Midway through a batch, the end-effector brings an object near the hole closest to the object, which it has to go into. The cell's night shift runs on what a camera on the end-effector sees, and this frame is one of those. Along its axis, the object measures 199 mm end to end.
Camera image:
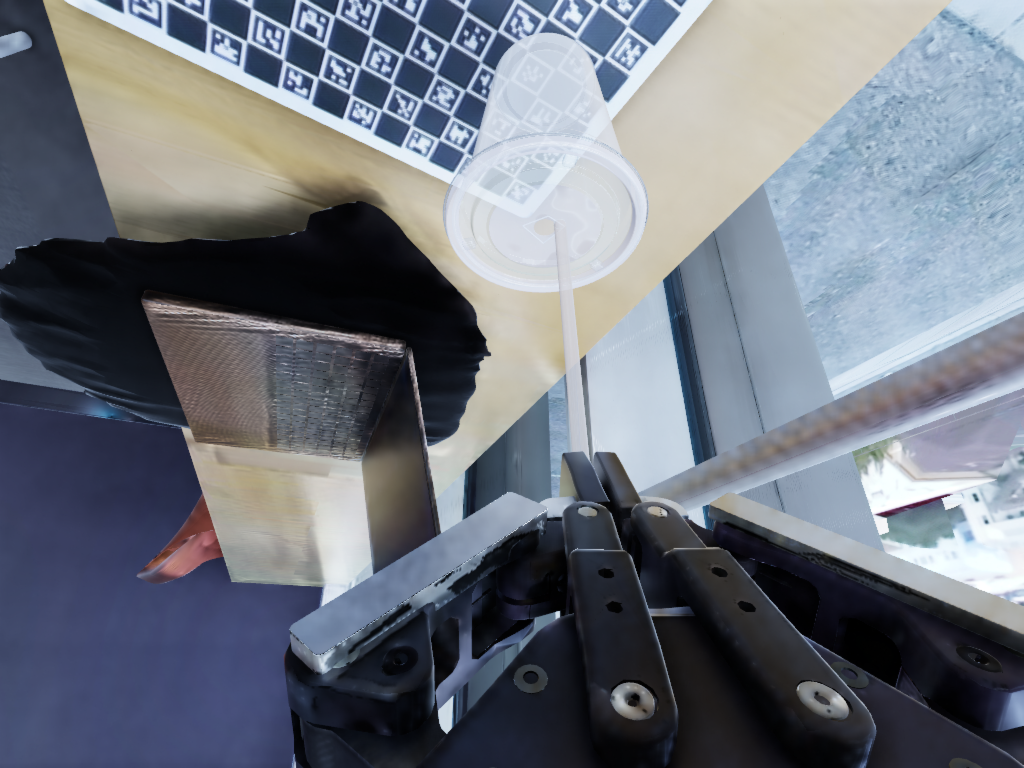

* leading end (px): [559, 224]
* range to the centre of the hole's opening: 27.1 cm
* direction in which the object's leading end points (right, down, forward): [-0.01, -0.83, 0.56]
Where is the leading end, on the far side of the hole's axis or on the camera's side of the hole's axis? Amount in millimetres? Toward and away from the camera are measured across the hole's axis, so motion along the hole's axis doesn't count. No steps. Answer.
camera's side, 7 mm
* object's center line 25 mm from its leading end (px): [563, 259]
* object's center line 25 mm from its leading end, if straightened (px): [562, 263]
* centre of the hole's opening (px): [542, 230]
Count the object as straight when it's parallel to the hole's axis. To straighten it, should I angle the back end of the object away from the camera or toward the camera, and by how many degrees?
Away from the camera, 5 degrees
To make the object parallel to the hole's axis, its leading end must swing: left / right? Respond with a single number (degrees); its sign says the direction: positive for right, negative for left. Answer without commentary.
+1
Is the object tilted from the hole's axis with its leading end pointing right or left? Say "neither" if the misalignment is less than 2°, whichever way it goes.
neither
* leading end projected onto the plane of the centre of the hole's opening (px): [559, 218]
